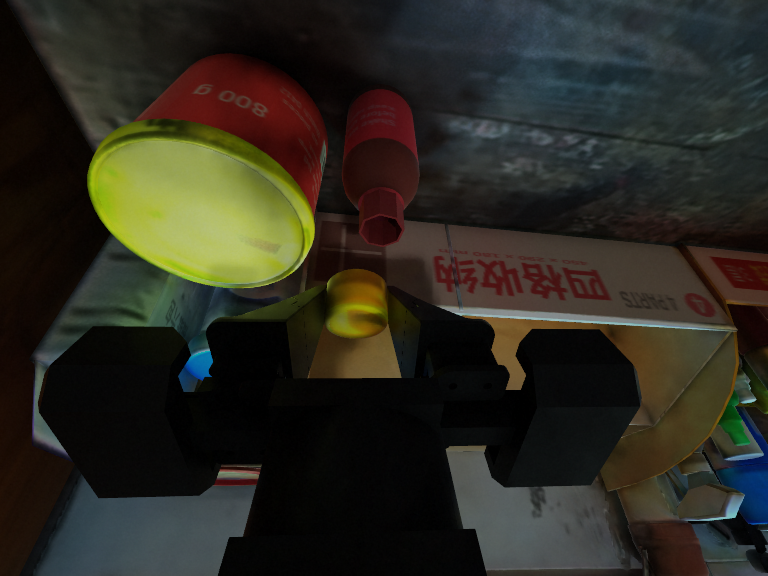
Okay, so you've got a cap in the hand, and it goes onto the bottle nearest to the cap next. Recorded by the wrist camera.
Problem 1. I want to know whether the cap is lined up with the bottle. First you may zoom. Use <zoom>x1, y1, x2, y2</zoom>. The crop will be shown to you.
<zoom>280, 150, 480, 350</zoom>
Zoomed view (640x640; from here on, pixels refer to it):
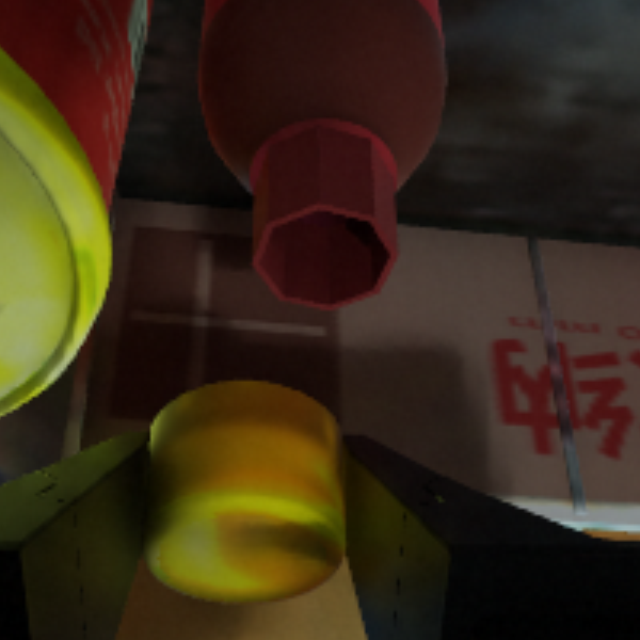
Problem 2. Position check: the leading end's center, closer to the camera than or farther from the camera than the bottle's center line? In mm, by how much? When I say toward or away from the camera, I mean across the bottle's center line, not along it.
7 mm farther
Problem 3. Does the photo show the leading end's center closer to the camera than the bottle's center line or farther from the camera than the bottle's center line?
Farther
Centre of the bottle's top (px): [324, 259]
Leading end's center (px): [247, 433]
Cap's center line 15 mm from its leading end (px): [245, 503]
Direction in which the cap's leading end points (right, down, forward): [-0.02, -0.80, 0.60]
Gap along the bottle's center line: 38 mm
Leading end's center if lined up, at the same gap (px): [326, 411]
